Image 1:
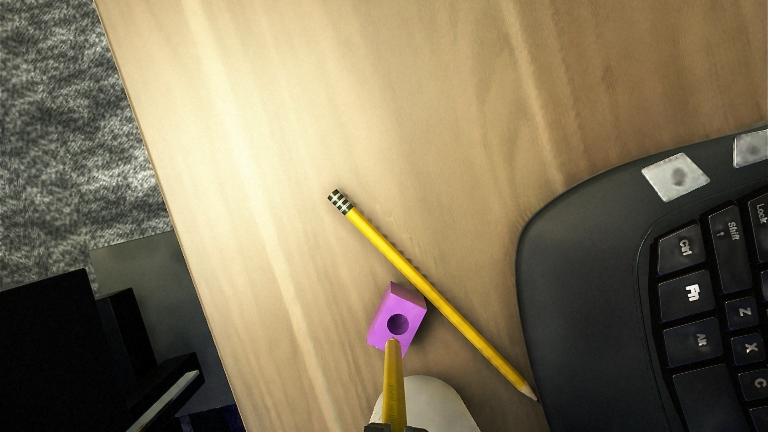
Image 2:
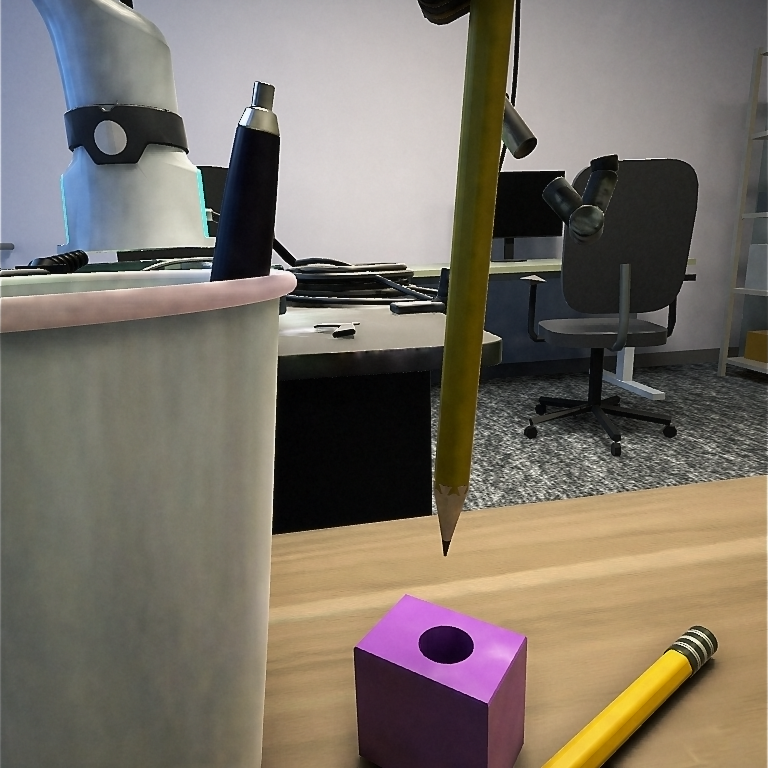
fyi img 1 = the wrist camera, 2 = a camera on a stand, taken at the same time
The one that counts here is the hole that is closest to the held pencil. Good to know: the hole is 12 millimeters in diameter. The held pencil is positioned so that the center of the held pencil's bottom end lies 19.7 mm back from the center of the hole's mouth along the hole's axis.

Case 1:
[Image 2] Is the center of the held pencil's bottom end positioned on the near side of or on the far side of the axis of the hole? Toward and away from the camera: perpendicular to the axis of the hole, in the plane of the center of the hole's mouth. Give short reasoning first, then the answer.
Image 2: leading end at (445, 555), hole at (445, 643)
Image 1: leading end at (393, 337), hole at (397, 324)
Let g be the gap along the axis, d the offset away from image 2's camera, and s the offset to the right in image 2
s ≈ -0.1 mm
In image 2 it looks 17.1 mm out along the axis: 0.78 g + 0.63 d = 17.1
In image 1 it looks -2.8 mm across the axis (right is positive): -1.0 d + 0.04 s = -2.8
Solving: g = 19.7 mm, d = 2.8 mm
Answer: far side

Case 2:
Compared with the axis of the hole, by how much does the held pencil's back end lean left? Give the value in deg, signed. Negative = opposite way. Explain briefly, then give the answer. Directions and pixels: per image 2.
Leading end at (445, 555)
50 mm back along its center line: (464, 321)
If it were straight, that would be at (443, 321)
The difference has a component of 21.5 px right
At about 5.27 px/mm, that's 21.5 / 5.27 = 4.1 mm
Its back end leans asin(4.1 / 50) = 5° that way, so its leading end points left
Answer: -5
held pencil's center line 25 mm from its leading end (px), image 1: (393, 351)
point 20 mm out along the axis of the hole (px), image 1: (398, 337)
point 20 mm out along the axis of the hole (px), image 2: (445, 561)
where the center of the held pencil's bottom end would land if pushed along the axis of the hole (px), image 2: (445, 635)
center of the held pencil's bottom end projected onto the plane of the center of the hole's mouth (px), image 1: (392, 324)

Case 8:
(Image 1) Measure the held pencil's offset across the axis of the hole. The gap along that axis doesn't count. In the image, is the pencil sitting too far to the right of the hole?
No
